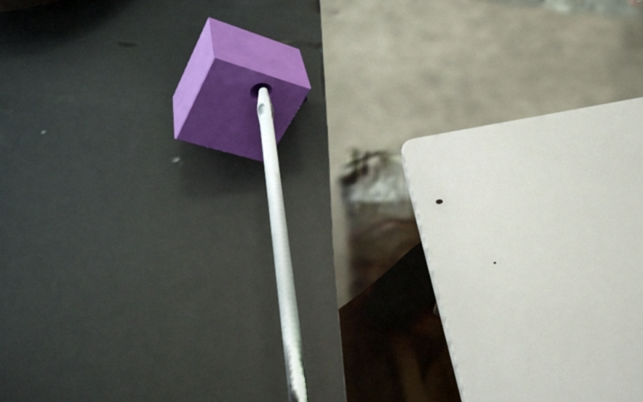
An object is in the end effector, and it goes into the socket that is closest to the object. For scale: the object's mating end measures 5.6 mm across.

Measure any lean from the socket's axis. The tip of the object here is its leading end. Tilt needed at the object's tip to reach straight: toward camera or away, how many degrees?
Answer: Toward, 2°
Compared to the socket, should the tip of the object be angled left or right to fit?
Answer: Left.
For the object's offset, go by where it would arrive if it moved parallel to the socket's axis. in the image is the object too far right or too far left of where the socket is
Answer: too far right
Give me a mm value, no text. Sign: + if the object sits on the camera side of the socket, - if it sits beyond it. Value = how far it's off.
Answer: 3
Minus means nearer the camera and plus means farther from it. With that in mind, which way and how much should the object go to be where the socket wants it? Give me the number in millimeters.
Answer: +3 mm
